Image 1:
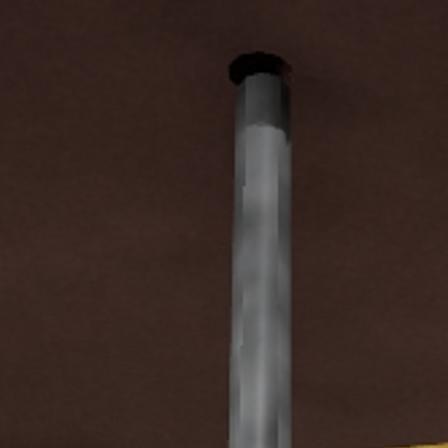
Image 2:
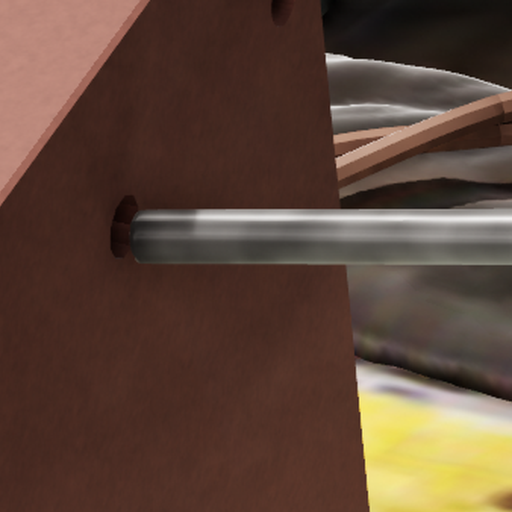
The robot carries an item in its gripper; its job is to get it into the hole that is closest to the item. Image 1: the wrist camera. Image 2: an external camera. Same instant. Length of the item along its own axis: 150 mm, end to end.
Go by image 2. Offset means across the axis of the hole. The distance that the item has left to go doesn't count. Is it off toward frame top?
No

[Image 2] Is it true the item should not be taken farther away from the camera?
Yes

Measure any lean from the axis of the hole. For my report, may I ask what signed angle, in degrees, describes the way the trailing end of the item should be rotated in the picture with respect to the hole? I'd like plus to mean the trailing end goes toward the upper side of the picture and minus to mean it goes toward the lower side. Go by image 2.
-11°

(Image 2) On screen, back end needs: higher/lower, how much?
Lower, 11°

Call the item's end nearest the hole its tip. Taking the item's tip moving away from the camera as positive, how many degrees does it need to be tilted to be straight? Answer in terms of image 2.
-2°
